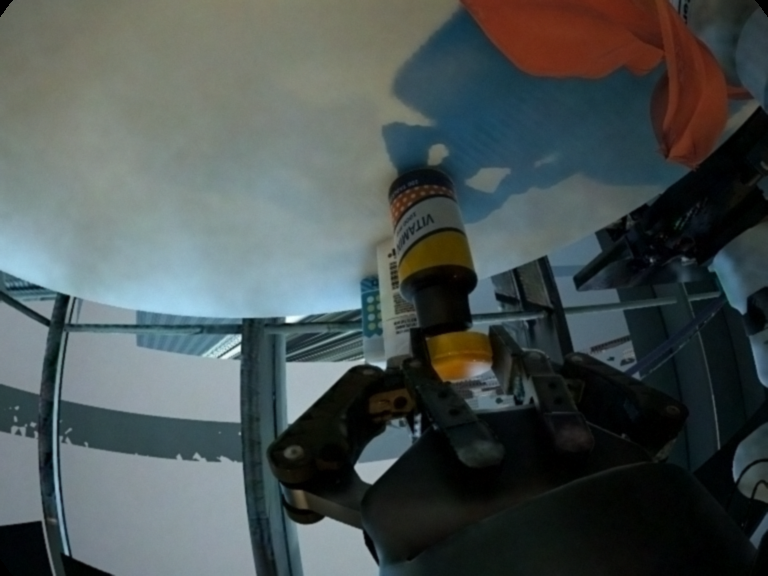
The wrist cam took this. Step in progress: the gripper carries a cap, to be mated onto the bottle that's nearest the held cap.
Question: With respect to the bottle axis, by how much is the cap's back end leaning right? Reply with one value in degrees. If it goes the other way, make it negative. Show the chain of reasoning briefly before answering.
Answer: Leading end at [454, 345]
10 mm back along its center line: [456, 362]
If it were straight, that would be at [456, 363]
The difference has a component of 0.3 px left
At about 1.86 px/mm, that's 0.3 / 1.86 = 0.2 mm
Its back end leans asin(0.2 / 10) = 1° that way, so its leading end points right
So: -1

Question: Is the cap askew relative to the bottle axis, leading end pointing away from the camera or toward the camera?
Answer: Away

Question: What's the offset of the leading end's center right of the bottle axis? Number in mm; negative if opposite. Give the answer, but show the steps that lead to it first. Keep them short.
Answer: Leading end at [454, 345], bottle at [445, 330]
Gap along the axis ≈ 10.5 mm
Pushed straight on, it lands at [451, 327]
Its miss has a component of 5.8 px right
Scale that way ≈ 1.77 px/mm
Offset = 5.8 / 1.77 = 3.3 mm
So: 3.3
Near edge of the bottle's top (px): [444, 322]
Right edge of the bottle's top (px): [473, 326]
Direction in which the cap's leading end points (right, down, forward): [-0.04, -0.86, 0.50]
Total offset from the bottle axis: 6.3 mm
